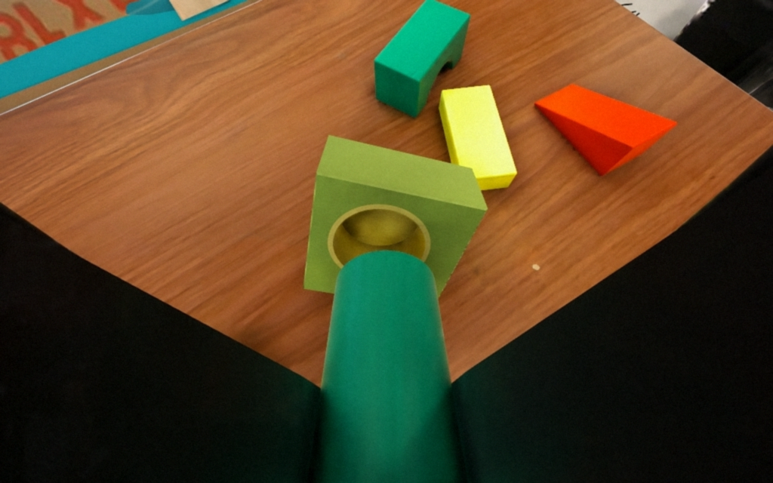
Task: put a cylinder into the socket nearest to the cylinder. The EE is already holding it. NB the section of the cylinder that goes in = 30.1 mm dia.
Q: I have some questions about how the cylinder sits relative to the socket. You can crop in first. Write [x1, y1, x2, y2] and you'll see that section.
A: [140, 43, 580, 483]
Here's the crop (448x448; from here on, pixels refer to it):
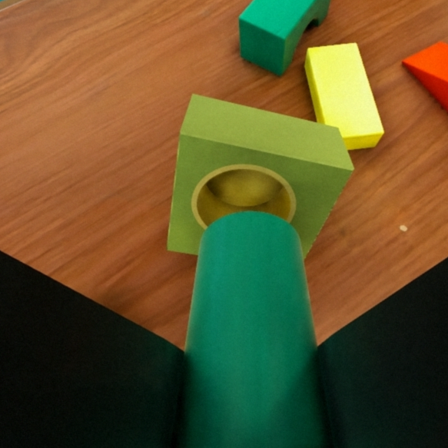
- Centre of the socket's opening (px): [243, 207]
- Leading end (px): [250, 245]
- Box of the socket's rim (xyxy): [196, 168, 290, 239]
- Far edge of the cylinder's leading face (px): [249, 275]
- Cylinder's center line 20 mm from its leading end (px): [250, 306]
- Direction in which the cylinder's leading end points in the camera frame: [0.00, -0.67, 0.74]
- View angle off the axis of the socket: 42°
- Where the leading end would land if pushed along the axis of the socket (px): [250, 212]
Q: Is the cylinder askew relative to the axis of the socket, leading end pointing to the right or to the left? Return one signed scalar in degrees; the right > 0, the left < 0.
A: -1
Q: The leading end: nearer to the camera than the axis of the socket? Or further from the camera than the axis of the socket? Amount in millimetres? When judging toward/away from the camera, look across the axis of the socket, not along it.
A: Further, 2.1 mm
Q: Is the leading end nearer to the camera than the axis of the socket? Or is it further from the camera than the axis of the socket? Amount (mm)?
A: Further, 2.1 mm
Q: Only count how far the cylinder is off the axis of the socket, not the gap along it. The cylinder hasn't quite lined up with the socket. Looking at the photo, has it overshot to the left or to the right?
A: It has overshot to the right.
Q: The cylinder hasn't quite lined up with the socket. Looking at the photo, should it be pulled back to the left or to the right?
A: It should be pulled back to the left.
